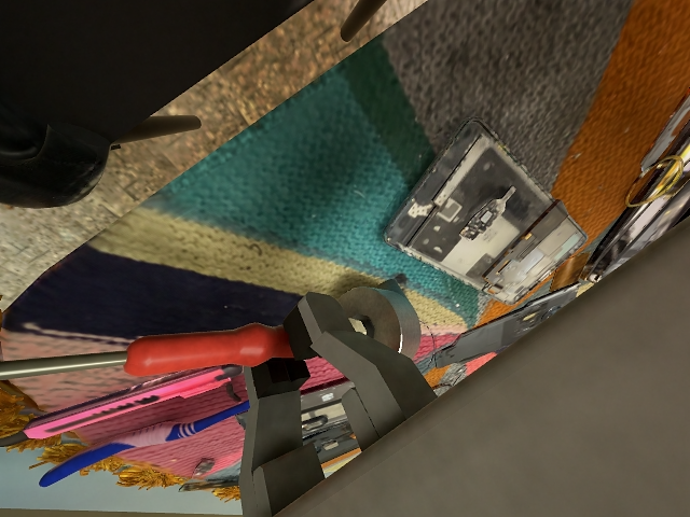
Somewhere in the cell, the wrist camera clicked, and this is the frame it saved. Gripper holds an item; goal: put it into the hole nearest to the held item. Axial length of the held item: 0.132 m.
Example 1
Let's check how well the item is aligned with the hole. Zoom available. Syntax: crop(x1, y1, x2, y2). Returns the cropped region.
crop(300, 270, 410, 380)
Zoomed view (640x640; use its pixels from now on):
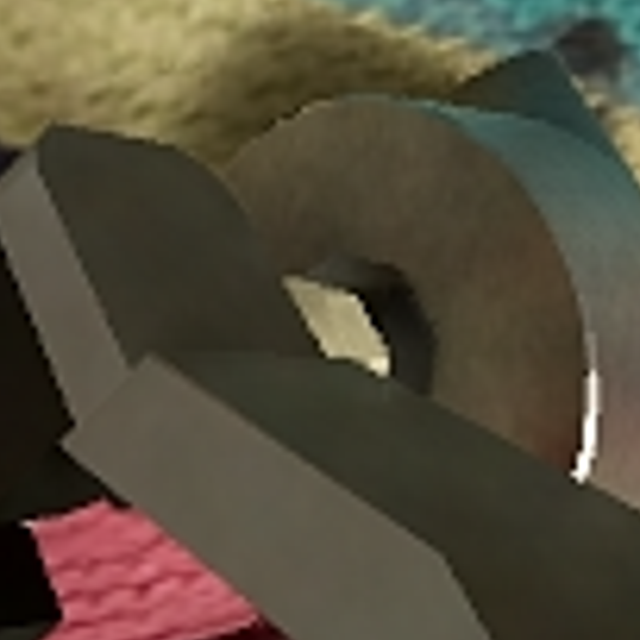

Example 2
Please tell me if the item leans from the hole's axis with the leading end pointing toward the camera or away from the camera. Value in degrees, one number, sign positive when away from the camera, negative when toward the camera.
3

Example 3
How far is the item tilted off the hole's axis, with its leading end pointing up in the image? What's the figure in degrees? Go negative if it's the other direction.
-1

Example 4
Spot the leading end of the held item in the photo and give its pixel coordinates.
(318, 367)

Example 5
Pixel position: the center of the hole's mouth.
(353, 352)

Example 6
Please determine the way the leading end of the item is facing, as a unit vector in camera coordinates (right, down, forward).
[0.58, 0.20, 0.79]

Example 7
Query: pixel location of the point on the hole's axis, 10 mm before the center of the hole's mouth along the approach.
(290, 359)

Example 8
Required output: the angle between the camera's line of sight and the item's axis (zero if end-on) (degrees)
34

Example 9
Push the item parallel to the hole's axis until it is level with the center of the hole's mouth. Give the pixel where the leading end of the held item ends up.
(353, 362)
